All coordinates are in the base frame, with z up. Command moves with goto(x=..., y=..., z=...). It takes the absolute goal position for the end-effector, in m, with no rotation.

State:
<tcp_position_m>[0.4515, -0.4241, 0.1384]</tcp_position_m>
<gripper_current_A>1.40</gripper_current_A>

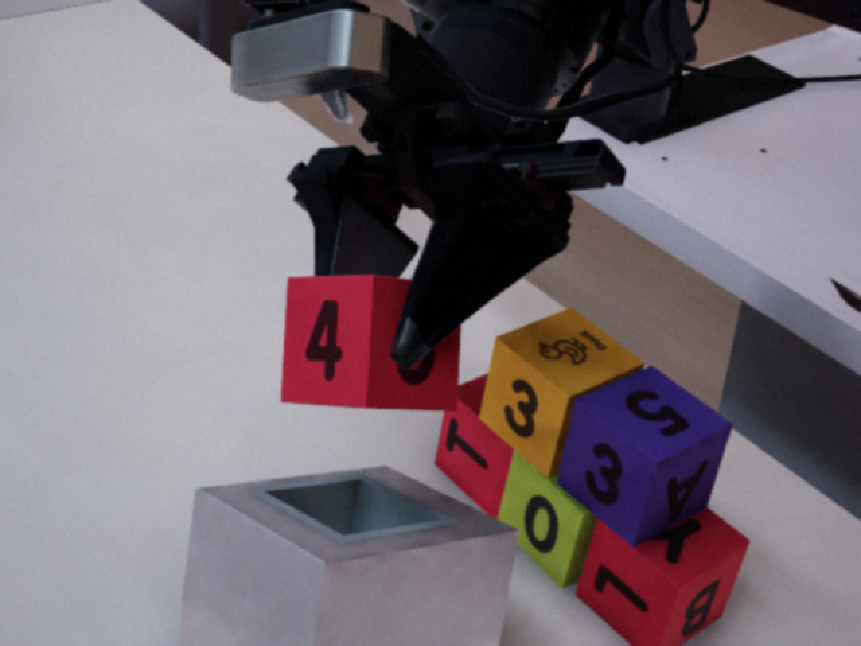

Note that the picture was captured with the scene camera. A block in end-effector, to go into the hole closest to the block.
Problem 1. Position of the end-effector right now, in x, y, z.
[0.4515, -0.4241, 0.1384]
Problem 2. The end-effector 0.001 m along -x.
goto(x=0.4505, y=-0.4241, z=0.1384)
